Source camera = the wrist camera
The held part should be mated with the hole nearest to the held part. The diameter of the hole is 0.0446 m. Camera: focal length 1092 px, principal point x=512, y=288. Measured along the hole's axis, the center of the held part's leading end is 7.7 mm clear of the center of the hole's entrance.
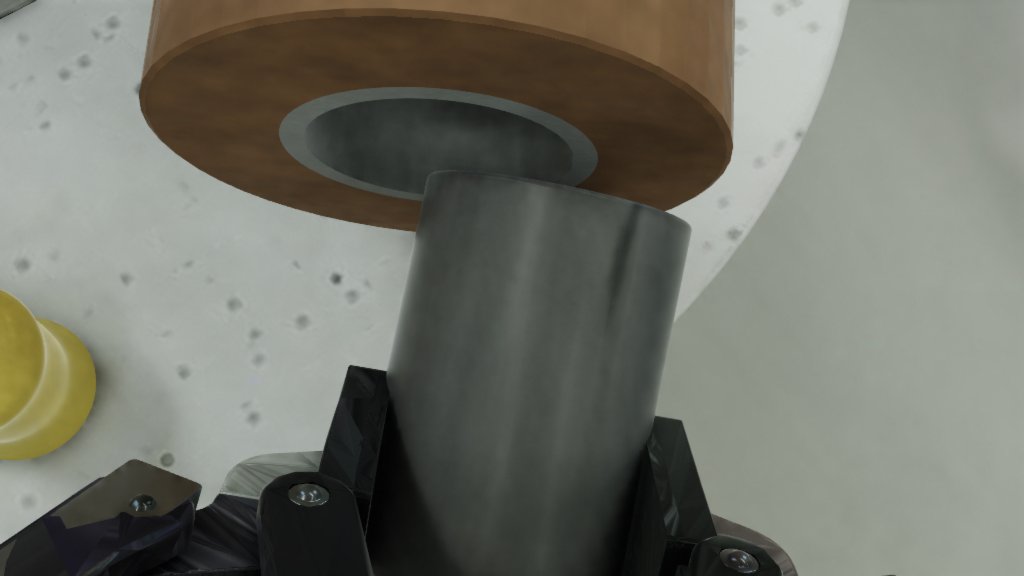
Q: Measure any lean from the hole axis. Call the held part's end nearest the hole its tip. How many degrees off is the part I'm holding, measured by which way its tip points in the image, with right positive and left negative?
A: 7.5°
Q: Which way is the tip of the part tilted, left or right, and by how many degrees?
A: Right, 7.5 degrees
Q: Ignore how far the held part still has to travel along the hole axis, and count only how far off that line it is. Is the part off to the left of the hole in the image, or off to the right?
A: It's off to the right.
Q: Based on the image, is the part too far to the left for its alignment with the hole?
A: No
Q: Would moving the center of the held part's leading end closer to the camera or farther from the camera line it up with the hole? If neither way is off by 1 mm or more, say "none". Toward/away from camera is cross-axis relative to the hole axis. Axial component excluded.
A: Farther
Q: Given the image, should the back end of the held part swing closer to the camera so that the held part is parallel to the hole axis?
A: Yes
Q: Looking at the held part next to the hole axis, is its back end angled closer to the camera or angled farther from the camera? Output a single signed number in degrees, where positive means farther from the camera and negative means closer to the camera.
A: 12.5
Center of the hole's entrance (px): x=439, y=153
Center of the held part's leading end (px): x=559, y=201
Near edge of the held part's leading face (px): x=565, y=184
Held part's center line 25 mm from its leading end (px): x=529, y=352
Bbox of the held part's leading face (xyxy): [428, 169, 692, 229]
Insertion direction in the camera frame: [0.06, -0.97, 0.24]
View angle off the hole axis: 69.3°
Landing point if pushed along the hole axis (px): x=562, y=156
